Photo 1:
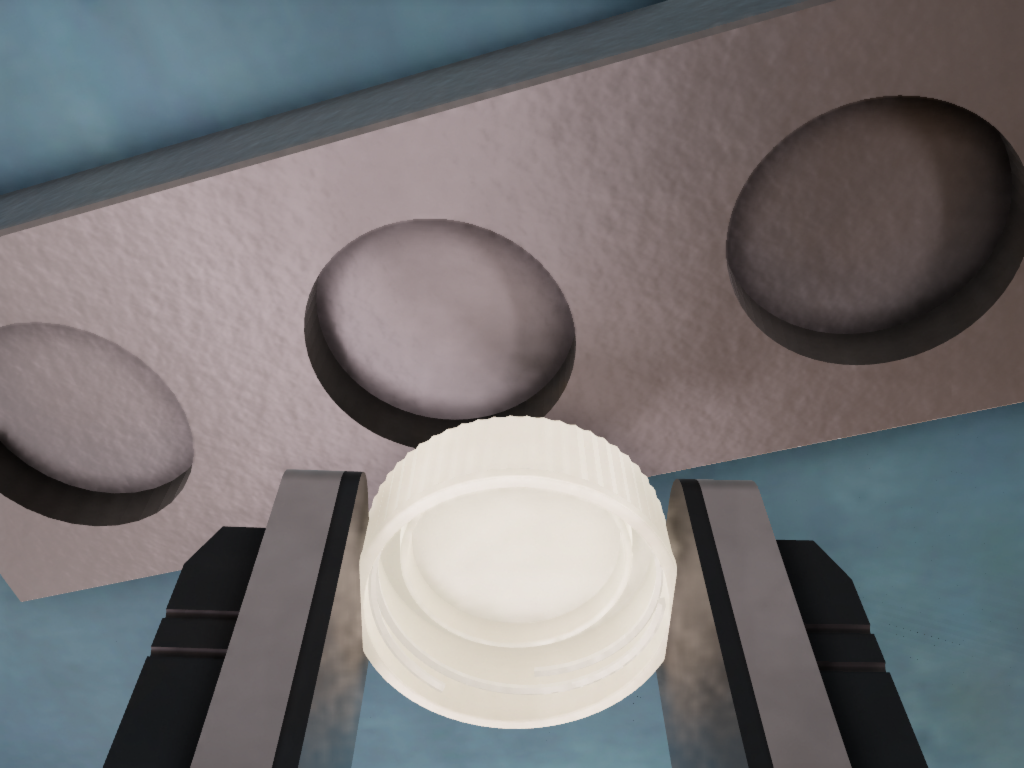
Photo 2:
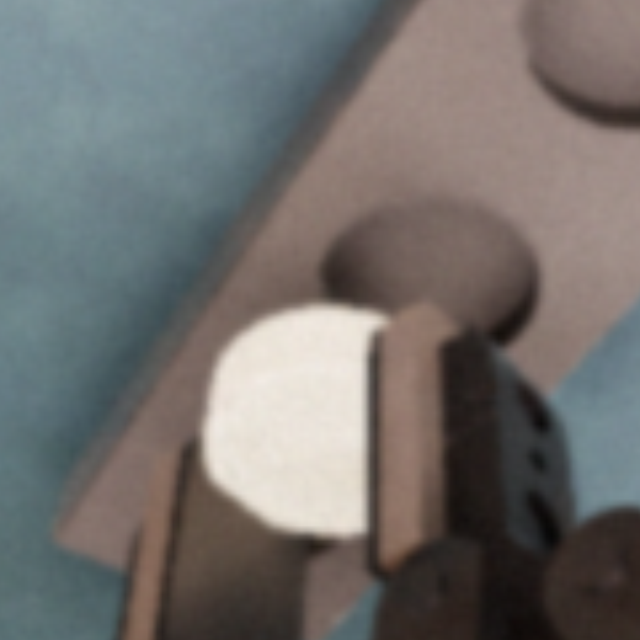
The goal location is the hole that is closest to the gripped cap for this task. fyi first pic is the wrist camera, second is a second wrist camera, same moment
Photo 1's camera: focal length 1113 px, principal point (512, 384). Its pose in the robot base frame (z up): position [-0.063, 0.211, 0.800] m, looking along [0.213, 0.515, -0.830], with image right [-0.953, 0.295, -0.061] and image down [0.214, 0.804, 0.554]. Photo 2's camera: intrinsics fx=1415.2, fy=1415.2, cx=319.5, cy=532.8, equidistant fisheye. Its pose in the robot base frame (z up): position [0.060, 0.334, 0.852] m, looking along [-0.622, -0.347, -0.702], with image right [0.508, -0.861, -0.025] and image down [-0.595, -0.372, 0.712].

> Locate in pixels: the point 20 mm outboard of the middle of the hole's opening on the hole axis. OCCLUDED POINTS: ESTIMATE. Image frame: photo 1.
(415, 453)

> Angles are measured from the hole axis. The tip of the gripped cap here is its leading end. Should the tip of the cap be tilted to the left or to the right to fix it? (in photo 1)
The tip should be tilted to the right.

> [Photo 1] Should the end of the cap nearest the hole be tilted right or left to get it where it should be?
right

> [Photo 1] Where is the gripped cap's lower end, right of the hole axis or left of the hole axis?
Right

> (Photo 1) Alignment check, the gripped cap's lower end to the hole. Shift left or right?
Left

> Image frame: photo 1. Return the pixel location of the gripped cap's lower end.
(516, 536)

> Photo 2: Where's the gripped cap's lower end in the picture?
(330, 390)

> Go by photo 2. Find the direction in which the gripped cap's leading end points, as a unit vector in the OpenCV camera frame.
[0.03, -0.77, 0.64]

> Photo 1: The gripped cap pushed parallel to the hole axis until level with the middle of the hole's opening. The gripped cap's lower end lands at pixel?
(527, 408)

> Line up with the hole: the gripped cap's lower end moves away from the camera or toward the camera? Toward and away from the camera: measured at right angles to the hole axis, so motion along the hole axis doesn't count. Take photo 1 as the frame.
Toward

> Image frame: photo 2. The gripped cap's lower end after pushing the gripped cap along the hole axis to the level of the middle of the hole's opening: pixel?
(333, 288)

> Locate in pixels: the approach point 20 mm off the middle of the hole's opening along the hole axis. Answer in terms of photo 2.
(434, 381)

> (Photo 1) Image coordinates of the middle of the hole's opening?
(439, 343)

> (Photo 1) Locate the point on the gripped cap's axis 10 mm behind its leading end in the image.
(516, 605)

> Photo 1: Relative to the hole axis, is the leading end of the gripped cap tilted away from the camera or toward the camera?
Away

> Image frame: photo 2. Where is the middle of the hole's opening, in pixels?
(429, 287)

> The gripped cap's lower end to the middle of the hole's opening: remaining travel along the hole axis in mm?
22 mm

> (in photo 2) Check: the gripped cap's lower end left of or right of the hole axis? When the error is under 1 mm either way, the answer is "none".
Left
